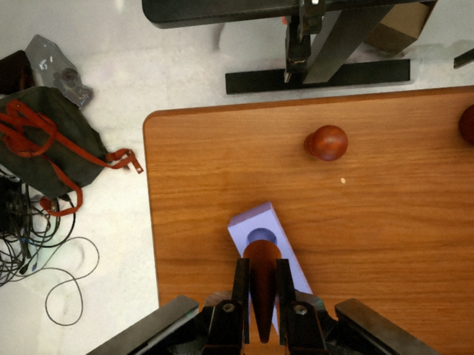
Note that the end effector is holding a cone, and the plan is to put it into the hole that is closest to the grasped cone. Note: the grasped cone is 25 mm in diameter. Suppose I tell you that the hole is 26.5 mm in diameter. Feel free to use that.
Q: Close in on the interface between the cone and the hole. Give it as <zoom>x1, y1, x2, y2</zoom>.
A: <zoom>180, 145, 390, 355</zoom>
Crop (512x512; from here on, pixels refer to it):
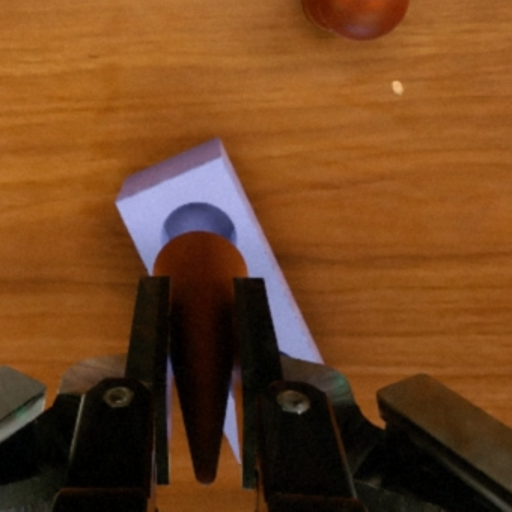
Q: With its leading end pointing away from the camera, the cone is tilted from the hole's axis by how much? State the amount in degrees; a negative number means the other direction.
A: -1
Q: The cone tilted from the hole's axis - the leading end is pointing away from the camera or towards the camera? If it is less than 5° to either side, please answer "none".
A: none
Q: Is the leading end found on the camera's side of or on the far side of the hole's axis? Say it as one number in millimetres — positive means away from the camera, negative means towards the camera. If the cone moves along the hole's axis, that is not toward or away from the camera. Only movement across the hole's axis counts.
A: -9
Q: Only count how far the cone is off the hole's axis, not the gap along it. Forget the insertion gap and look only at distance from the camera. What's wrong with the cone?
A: Too close to the camera.
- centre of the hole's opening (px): (198, 239)
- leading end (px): (199, 276)
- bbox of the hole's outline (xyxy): [160, 202, 236, 276]
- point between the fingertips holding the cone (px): (201, 316)
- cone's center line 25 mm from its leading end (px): (200, 321)
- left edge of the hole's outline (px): (160, 238)
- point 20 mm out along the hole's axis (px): (198, 260)
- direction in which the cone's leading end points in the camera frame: [0.08, -0.11, 0.99]
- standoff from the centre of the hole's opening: 57 mm
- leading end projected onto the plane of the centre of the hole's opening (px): (200, 213)
